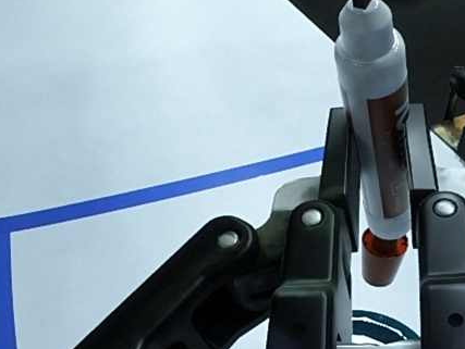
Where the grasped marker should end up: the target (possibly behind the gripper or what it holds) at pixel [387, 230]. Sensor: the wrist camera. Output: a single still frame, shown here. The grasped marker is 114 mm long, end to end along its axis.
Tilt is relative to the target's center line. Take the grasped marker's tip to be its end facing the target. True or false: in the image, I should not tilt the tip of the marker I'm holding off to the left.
False
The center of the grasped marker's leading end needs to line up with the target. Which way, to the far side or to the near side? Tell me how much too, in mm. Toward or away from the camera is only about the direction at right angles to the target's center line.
0 mm
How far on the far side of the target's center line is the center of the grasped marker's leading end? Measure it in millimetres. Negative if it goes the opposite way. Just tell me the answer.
0
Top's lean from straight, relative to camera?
20° toward the camera.
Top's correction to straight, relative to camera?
20° away from the camera.
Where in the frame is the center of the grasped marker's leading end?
(390, 218)
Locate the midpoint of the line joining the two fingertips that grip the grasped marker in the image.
(380, 132)
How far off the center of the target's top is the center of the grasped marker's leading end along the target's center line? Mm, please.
7 mm
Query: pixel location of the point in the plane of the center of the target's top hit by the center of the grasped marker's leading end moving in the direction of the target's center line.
(388, 230)
